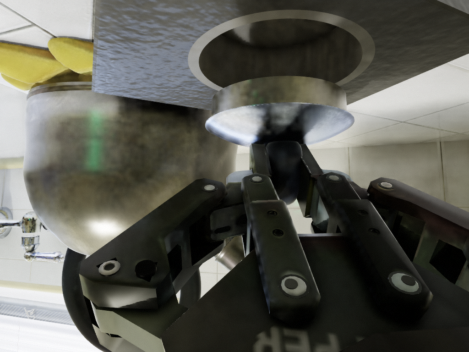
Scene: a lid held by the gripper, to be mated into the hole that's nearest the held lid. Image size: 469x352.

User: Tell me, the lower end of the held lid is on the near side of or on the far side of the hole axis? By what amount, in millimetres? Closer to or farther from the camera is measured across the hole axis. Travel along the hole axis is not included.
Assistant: Far side, 14.6 mm

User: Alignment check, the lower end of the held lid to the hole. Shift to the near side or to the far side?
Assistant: Near side

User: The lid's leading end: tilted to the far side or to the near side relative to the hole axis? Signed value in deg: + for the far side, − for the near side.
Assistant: -1
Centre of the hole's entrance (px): [277, 66]
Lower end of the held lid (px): [277, 103]
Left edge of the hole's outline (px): [200, 70]
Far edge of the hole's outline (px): [277, 96]
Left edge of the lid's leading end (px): [212, 105]
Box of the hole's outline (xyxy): [198, 18, 362, 96]
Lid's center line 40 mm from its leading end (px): [277, 179]
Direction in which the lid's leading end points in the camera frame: [0.00, -0.99, 0.11]
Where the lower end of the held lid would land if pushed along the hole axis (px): [276, 79]
